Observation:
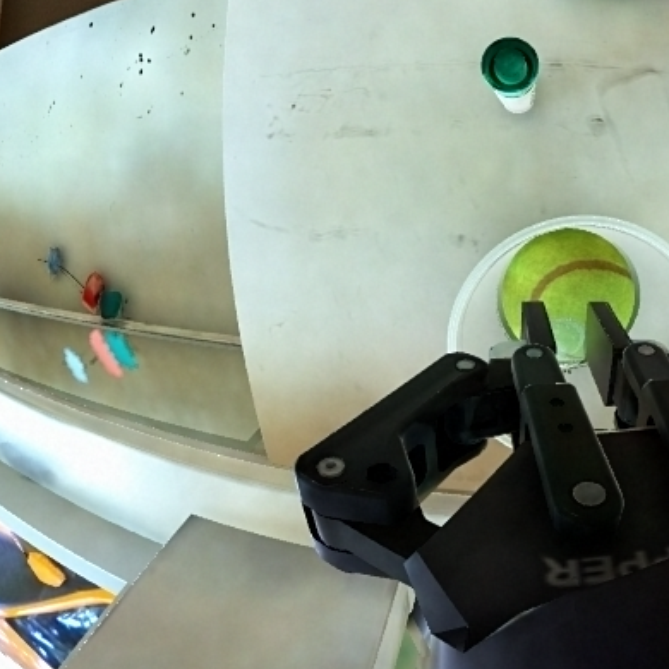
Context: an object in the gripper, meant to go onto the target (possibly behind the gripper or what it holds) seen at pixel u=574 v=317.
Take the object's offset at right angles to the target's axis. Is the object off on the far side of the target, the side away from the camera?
No
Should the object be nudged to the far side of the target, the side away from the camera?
Yes
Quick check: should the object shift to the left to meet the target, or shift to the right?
It should shift to the right.
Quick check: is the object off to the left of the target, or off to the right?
It's off to the left.
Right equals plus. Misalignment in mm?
-6.9 mm
